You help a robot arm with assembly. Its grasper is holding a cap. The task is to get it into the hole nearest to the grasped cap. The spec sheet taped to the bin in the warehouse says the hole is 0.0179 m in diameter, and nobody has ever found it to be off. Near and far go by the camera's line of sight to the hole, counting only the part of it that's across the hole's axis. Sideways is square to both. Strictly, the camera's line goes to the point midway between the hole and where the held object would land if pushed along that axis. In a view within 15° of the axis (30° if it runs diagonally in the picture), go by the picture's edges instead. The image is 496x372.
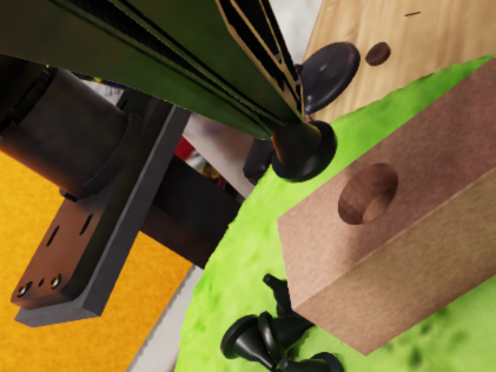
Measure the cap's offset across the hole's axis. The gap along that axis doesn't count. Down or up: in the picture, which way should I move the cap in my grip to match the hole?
up

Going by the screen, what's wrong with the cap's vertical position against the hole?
It's low

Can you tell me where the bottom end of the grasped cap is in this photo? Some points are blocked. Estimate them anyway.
[308, 156]

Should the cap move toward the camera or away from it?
away

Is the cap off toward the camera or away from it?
toward

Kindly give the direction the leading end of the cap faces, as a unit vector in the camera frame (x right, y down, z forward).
[0.47, 0.55, 0.69]

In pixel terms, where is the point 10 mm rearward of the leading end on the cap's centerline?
[283, 127]

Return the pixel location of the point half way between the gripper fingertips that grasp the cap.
[281, 107]

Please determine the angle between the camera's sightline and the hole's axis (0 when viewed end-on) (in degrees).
51

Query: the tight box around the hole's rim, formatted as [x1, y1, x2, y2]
[337, 162, 398, 225]

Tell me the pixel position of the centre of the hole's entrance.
[367, 193]

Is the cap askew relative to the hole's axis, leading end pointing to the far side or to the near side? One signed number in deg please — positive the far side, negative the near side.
7

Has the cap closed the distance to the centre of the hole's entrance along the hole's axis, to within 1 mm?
No

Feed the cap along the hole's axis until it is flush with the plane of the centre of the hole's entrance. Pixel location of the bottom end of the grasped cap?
[362, 205]

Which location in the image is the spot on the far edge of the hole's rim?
[350, 178]
